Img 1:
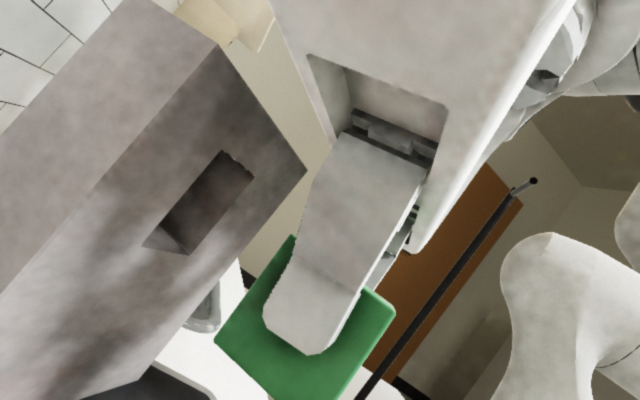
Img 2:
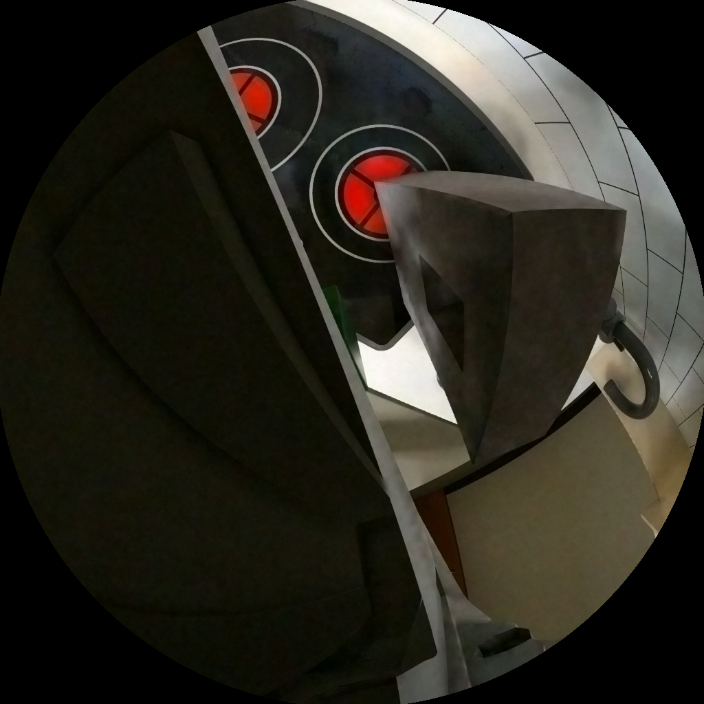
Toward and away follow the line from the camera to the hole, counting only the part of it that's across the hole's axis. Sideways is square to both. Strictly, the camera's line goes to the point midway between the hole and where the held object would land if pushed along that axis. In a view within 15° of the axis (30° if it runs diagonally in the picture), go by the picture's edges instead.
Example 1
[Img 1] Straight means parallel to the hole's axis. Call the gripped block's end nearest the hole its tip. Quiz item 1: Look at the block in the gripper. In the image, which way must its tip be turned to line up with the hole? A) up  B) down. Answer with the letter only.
A

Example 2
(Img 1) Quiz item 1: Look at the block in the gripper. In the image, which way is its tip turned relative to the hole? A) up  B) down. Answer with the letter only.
B

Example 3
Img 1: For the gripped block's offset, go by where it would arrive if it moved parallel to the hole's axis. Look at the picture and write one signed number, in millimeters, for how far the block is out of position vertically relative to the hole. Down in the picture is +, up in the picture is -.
+5.3 mm

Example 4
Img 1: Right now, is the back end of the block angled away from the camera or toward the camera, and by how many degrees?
Away from the camera, 2 degrees

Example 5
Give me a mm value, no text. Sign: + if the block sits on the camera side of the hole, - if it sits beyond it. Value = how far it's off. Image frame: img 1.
-5.9
